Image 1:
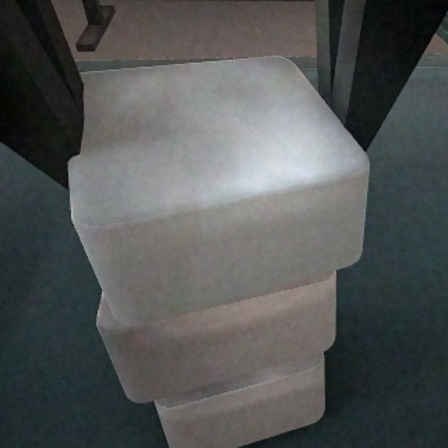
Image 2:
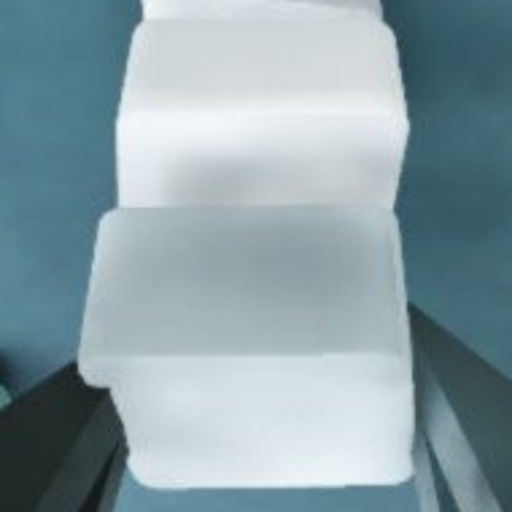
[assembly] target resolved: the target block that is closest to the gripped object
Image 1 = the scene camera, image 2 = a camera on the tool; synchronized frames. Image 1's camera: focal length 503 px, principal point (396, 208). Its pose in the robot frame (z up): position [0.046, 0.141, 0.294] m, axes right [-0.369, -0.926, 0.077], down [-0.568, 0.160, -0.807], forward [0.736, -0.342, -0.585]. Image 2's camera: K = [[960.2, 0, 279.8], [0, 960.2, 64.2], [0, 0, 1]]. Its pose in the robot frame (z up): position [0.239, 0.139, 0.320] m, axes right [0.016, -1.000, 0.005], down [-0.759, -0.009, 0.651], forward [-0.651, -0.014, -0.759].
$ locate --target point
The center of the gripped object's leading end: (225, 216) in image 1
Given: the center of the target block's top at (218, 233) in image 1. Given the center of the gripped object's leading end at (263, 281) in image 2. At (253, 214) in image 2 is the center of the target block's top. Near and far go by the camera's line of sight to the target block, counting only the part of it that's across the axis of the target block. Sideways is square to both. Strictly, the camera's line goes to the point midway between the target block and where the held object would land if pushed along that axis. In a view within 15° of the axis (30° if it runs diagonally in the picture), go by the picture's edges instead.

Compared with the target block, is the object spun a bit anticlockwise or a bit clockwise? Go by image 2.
anticlockwise
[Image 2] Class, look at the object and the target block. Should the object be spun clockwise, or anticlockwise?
clockwise
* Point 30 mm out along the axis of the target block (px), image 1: (195, 94)
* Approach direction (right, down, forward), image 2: [-0.01, -0.65, 0.76]
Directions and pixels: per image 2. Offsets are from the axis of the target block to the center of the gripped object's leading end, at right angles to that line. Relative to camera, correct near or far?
Near
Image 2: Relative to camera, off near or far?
Far
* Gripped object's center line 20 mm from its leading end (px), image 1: (210, 124)
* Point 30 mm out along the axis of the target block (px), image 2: (249, 402)
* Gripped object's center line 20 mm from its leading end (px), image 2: (260, 417)
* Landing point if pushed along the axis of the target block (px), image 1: (230, 248)
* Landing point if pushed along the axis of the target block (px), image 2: (264, 238)
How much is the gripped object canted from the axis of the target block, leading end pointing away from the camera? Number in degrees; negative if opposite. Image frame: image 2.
-5.8
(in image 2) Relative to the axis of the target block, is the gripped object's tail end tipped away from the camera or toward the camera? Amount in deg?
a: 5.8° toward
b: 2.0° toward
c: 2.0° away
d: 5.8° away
d
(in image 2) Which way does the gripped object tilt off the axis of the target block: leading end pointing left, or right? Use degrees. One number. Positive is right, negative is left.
0.6
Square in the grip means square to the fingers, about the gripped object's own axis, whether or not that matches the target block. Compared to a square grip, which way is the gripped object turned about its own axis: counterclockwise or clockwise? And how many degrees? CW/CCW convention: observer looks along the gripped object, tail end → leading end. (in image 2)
Counterclockwise, 6.2°
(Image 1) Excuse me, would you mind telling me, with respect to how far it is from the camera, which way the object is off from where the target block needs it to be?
Too near the camera
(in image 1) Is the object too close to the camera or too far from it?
Too close
